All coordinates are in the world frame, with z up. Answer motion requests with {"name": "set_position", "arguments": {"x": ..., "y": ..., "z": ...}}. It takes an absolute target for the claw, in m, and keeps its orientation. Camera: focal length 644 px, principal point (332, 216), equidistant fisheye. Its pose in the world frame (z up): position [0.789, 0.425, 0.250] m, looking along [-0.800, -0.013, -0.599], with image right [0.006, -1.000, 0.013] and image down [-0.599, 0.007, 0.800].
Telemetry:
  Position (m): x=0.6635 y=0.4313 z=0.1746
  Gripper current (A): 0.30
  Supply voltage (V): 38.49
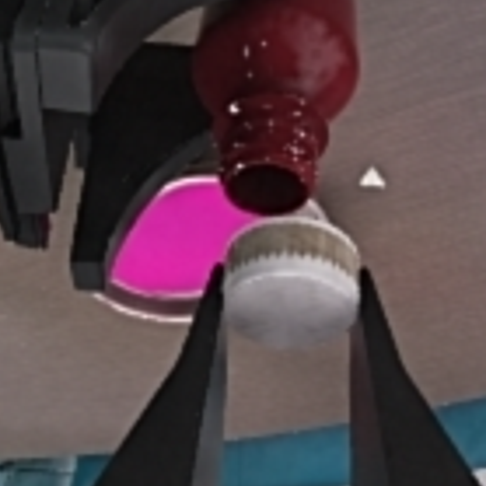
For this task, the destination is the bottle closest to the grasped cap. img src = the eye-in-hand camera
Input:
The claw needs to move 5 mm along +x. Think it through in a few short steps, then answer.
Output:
Now at x=0.6635 y=0.4313 z=0.1746
Move by x=0.0050 y=0.0000 z=0.0000
x: 0.6635 + 0.0050 = 0.6685
y: 0.4313 + 0.0000 = 0.4313
z: 0.1746 + 0.0000 = 0.1746
Answer: {"name": "set_position", "arguments": {"x": 0.6685, "y": 0.4313, "z": 0.1746}}
